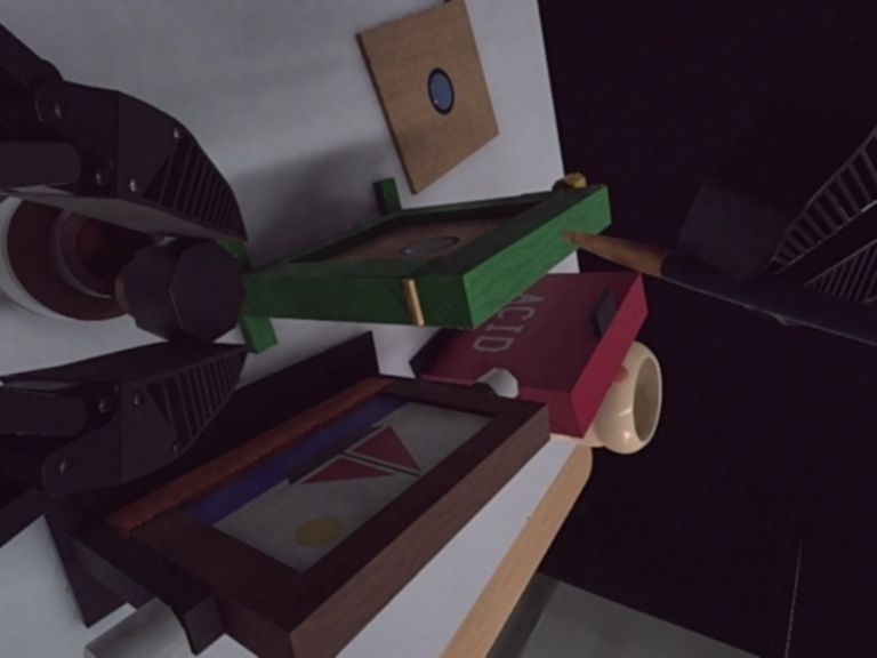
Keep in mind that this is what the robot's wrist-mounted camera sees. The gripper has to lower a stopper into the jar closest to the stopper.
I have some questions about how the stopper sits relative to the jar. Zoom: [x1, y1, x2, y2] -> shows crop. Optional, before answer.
[10, 200, 230, 420]
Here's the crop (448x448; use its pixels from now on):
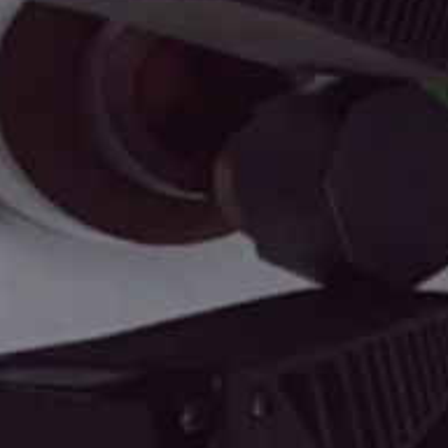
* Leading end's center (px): (267, 182)
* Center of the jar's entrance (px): (219, 97)
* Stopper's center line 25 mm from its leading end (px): (390, 185)
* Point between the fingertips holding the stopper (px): (409, 186)
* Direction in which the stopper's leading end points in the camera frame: [-0.94, -0.05, 0.35]
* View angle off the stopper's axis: 41°
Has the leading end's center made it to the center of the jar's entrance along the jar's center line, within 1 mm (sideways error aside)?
No
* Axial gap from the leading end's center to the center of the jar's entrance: 17.1 mm
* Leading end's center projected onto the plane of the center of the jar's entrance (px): (220, 181)
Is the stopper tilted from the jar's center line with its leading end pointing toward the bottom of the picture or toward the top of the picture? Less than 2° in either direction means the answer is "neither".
Up
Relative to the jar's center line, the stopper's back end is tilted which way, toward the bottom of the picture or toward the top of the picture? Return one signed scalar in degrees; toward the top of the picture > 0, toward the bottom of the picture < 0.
-3
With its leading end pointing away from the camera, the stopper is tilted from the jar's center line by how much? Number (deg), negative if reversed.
-17
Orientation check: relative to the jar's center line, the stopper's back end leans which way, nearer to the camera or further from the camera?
Further
